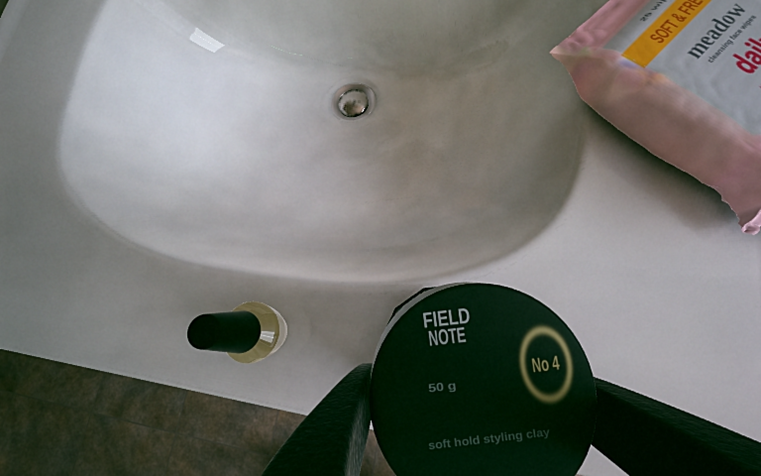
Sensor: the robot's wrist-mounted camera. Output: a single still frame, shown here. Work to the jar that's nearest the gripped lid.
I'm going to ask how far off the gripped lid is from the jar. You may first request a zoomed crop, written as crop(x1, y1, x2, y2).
crop(320, 116, 680, 476)
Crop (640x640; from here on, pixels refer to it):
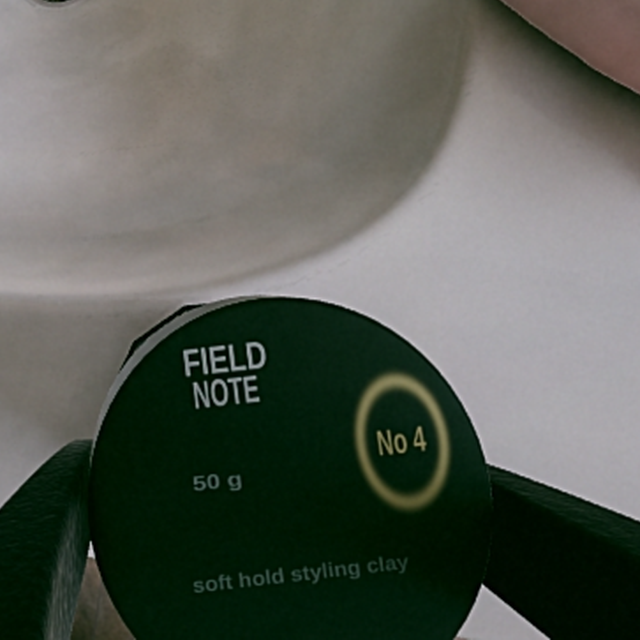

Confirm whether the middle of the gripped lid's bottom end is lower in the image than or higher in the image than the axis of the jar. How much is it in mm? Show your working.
Leading end at (263, 469), jar at (229, 425)
Gap along the axis ≈ 29.7 mm
Pushed straight on, it lands at (249, 451)
Its miss has a component of 25.5 px down in the image
Scale that way ≈ 4.08 px/mm
Offset = 25.5 / 4.08 = 6.2 mm
=> 6.2 mm lower

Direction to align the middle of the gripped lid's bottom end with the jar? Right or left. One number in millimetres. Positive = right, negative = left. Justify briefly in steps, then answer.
Leading end at (263, 469), jar at (229, 425)
Gap along the axis ≈ 29.7 mm
Pushed straight on, it lands at (249, 451)
Its miss has a component of 19.1 px right
Scale that way ≈ 3.92 px/mm
Offset = 19.1 / 3.92 = 4.9 mm
=> -4.9

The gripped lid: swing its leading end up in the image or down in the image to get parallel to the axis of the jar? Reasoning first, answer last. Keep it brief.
Leading end at (263, 469)
10 mm back along its center line: (276, 485)
If it were straight, that would be at (269, 477)
The difference has a component of 7.6 px down in the image
At about 5.54 px/mm, that's 7.6 / 5.54 = 1.4 mm
Its tail end leans asin(1.4 / 10) = 8° that way, so its leading end points up in the image
=> down
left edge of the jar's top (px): (104, 424)
